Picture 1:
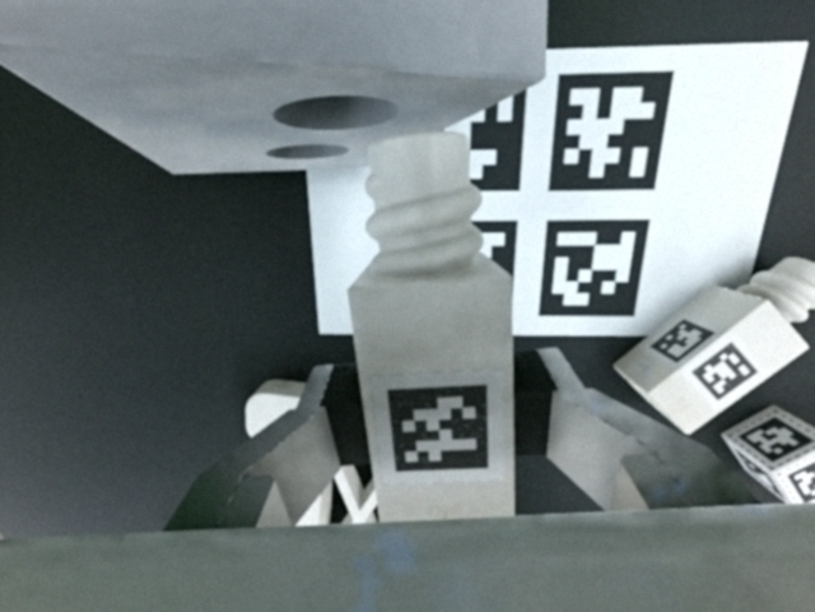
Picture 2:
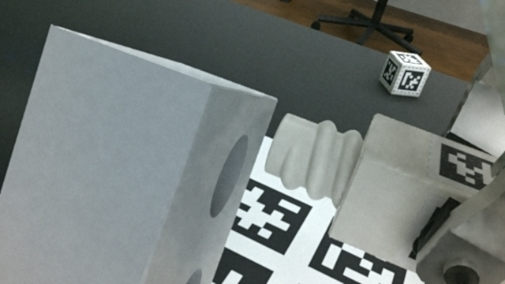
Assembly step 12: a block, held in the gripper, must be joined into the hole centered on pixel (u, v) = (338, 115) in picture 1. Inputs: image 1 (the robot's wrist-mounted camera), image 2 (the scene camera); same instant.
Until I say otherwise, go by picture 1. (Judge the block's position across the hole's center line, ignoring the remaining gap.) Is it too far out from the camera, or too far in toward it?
Too far in toward the camera, 8.3 mm.
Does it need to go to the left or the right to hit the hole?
left
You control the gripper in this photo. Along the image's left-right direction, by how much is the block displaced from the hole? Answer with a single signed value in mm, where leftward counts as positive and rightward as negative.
-15.8 mm
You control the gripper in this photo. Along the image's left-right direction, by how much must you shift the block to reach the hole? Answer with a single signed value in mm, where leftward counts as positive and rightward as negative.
+15.8 mm
